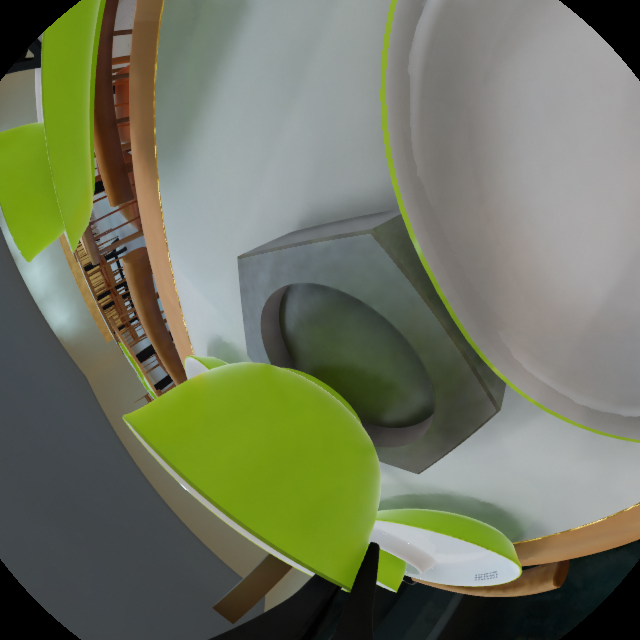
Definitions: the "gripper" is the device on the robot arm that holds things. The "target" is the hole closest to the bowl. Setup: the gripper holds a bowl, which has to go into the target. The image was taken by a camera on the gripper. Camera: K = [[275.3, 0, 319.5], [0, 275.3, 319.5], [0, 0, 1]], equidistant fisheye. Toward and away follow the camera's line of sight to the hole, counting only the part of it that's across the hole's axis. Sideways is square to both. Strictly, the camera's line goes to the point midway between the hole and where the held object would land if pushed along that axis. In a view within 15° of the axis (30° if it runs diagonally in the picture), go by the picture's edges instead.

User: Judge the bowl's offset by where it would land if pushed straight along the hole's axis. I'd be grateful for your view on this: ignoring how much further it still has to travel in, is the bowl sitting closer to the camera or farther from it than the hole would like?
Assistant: farther

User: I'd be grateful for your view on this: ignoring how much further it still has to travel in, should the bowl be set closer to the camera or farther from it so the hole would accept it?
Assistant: closer

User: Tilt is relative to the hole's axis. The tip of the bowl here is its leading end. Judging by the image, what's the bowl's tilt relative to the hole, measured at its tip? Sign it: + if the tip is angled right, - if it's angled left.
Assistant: -5°

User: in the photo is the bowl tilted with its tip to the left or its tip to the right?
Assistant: left

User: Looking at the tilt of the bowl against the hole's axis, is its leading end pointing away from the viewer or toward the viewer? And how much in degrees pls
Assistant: away, 6°

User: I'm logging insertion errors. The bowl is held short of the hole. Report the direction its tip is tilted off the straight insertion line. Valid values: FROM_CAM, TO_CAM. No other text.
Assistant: FROM_CAM

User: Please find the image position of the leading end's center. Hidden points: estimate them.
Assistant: (308,414)

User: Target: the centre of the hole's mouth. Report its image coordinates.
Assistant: (334,378)

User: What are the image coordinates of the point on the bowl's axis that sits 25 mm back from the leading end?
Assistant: (280,451)

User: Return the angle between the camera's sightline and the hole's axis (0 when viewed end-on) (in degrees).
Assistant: 58°

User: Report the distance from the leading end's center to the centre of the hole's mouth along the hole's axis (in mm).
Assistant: 6.8 mm

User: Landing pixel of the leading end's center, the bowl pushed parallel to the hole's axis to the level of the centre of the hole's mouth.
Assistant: (316,405)
